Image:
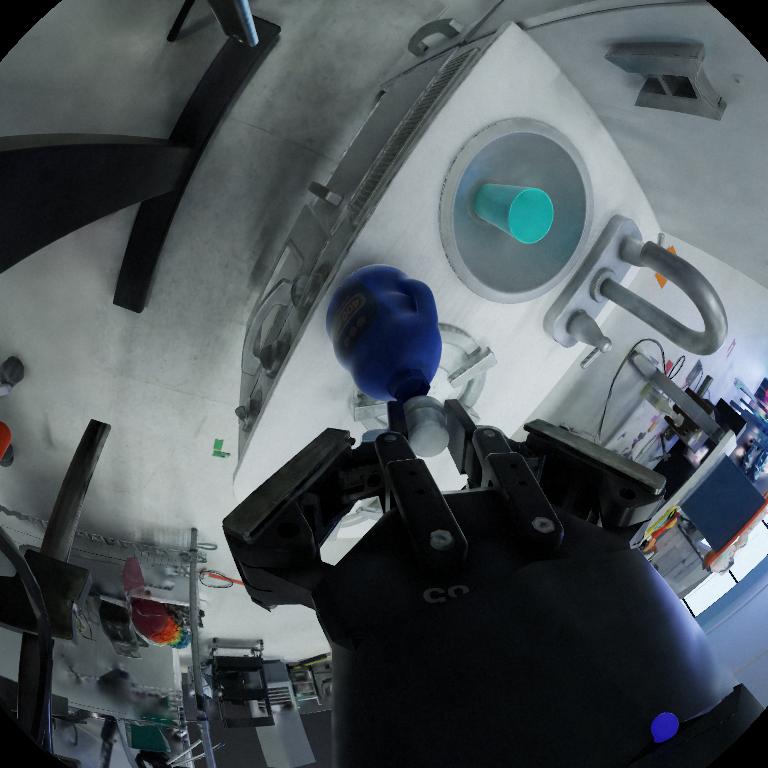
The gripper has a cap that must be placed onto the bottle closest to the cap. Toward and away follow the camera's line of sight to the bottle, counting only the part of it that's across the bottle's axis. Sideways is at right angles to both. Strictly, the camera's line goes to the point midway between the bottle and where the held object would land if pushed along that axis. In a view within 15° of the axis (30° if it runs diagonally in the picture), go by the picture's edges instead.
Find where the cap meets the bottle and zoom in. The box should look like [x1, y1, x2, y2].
[360, 350, 480, 470]
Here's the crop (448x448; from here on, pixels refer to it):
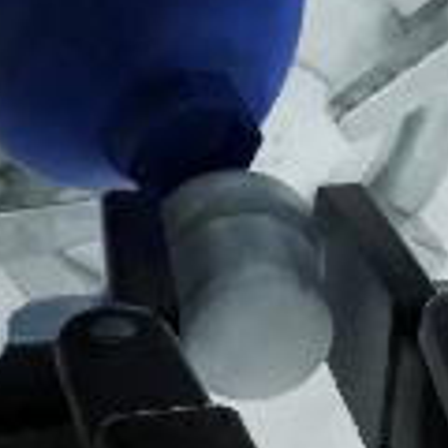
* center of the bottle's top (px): (196, 155)
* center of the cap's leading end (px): (229, 247)
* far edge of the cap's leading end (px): (263, 314)
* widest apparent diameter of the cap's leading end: 180 px
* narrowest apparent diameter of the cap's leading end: 153 px
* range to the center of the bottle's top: 17.4 cm
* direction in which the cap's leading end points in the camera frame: [-0.06, -0.40, 0.91]
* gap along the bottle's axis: 7.1 mm
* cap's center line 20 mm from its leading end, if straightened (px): (285, 350)
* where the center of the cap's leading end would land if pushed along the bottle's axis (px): (211, 215)
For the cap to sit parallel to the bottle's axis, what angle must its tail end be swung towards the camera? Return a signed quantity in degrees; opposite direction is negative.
-18
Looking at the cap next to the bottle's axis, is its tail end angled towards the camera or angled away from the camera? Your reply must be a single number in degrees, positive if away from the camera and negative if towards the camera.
-18
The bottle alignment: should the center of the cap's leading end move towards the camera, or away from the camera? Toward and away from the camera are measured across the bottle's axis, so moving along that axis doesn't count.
towards
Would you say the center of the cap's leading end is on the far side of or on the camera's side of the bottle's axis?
far side
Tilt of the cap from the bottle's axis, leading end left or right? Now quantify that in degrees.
right, 5°
